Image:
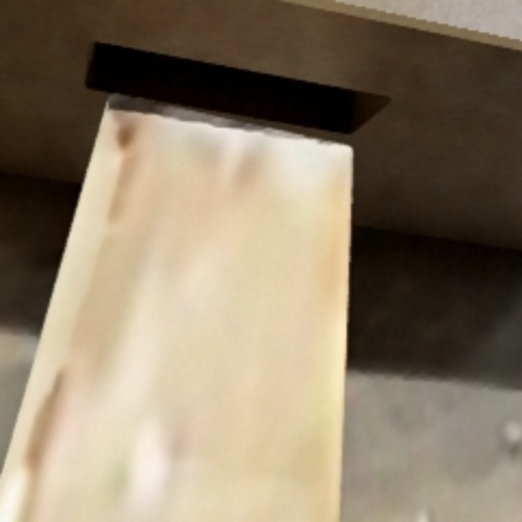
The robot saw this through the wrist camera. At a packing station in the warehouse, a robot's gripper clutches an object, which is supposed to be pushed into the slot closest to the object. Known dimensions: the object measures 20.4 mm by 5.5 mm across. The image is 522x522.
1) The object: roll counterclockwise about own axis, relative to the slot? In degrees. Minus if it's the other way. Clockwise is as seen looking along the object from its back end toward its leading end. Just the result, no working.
0.6
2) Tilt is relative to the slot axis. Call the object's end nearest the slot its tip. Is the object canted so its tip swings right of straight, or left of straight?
Right
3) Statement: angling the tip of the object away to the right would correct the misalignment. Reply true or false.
false
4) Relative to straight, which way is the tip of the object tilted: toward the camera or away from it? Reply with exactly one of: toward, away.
away
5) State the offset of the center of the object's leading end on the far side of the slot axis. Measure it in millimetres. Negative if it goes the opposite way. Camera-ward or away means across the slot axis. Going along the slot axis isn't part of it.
0
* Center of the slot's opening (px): [234, 92]
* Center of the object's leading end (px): [228, 132]
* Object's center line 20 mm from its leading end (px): [185, 404]
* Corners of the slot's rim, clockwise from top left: [88, 40], [395, 97], [351, 135], [83, 88]
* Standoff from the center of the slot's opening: 4 mm
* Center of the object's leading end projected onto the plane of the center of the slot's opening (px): [233, 90]
